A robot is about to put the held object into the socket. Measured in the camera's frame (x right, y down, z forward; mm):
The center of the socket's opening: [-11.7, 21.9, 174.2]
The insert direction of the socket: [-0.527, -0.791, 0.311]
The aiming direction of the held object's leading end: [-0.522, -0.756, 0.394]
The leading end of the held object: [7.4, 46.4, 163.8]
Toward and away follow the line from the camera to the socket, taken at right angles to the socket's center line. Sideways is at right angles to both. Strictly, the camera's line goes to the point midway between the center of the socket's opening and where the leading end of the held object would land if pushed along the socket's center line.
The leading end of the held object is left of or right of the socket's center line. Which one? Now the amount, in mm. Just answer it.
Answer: right, 2 mm
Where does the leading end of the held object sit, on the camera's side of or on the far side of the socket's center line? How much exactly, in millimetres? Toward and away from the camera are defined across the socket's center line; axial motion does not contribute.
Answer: camera's side, 1 mm
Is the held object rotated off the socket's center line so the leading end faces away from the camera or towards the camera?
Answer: away
